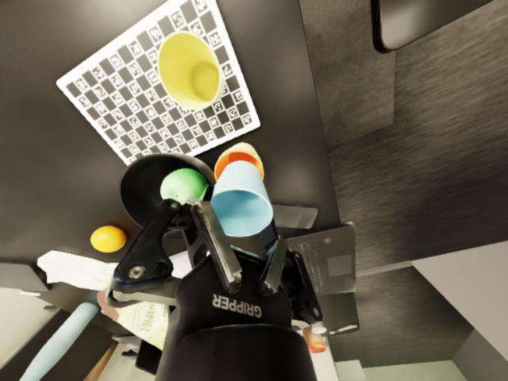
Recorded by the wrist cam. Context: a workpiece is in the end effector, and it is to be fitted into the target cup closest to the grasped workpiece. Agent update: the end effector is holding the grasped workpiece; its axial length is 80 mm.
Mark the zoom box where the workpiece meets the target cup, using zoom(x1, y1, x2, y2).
zoom(170, 110, 290, 230)
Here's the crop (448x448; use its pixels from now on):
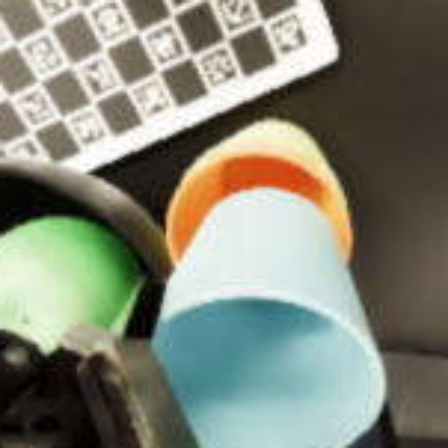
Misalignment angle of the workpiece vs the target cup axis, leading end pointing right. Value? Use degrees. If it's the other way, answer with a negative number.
-3
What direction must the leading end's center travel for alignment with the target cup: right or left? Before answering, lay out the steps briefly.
Leading end at [268, 250], target cup at [259, 241]
Gap along the axis ≈ 5.5 mm
Pushed straight in, it lands at [269, 244]
Its miss has a component of 10.9 px right
Scale that way ≈ 2.39 px/mm
Offset = 10.9 / 2.39 = 4.6 mm
=> Left
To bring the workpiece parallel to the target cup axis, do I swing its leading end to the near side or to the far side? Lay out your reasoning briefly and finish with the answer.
If it were straight, the workpiece would be seen about 25° from end-on
It's seen about 33° from end-on
Its tail end leans 33 - 25 = 8° to the far side, so its leading end points to the near side
=> Far side
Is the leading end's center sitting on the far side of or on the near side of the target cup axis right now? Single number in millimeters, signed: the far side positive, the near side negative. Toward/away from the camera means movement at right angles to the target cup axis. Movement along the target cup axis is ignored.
+0.3
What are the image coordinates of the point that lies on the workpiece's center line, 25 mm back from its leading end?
[265, 285]
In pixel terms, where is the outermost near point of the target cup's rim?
[276, 157]
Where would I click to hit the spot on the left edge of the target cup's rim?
[172, 222]
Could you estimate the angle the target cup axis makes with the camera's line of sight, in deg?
24°
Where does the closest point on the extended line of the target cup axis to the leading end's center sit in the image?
[258, 247]
